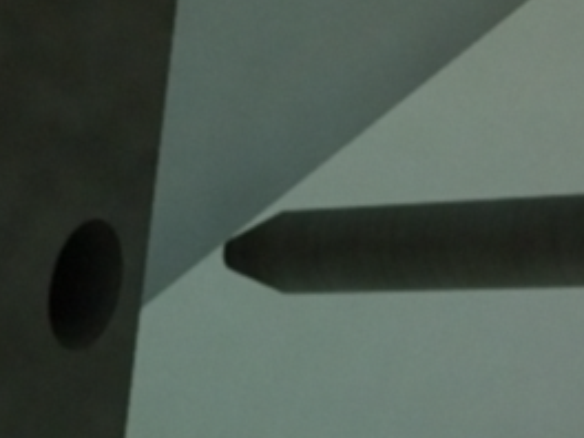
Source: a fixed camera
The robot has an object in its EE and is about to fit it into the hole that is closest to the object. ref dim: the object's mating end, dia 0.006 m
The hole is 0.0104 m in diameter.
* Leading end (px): (227, 254)
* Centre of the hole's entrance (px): (86, 285)
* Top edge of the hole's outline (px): (101, 219)
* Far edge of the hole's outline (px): (120, 291)
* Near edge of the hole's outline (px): (50, 278)
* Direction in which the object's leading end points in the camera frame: [-0.84, -0.02, 0.54]
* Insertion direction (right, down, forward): [-0.87, -0.23, 0.44]
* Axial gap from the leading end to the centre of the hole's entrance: 0.012 m
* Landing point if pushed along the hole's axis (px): (87, 224)

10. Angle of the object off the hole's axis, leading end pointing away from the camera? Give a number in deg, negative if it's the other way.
6

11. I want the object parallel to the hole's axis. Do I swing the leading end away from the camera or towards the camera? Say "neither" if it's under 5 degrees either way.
Towards

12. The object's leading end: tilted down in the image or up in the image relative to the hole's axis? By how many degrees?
Down, 12 degrees

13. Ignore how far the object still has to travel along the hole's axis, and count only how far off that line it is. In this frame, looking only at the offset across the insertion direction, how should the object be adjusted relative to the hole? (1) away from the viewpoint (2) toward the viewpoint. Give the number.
1

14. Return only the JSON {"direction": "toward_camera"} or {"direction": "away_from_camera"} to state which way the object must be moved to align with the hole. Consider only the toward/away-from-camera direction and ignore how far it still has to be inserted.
{"direction": "away_from_camera"}
